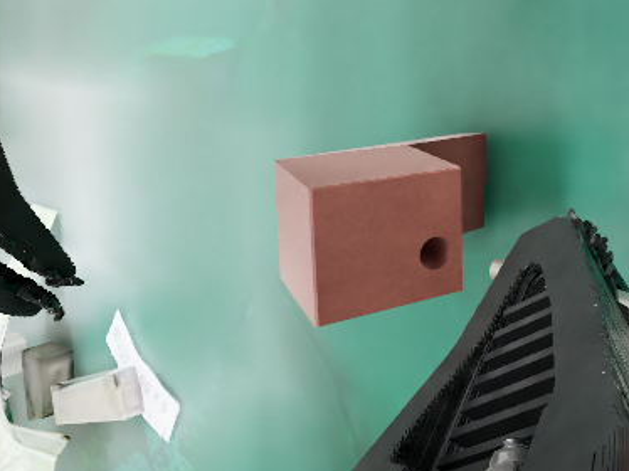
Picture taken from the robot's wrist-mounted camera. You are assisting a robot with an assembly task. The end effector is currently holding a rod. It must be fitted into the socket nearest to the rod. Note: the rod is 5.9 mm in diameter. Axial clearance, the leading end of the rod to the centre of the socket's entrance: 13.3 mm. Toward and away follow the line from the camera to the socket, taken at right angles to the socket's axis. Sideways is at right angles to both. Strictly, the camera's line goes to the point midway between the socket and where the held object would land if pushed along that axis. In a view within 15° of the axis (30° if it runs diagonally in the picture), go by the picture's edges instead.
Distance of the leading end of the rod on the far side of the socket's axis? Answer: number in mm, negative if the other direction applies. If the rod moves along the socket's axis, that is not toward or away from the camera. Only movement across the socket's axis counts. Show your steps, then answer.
Leading end at (498, 269), socket at (435, 253)
Gap along the axis ≈ 13.3 mm
Pushed straight in, it lands at (472, 253)
Its miss has a component of 31.4 px away from the camera
Scale that way ≈ 3.14 px/mm
Offset = 31.4 / 3.14 = 10.0 mm
Final answer: 10.0
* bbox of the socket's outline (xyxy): [419, 236, 450, 269]
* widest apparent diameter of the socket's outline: 35 px
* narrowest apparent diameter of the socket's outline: 28 px
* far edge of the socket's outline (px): (447, 261)
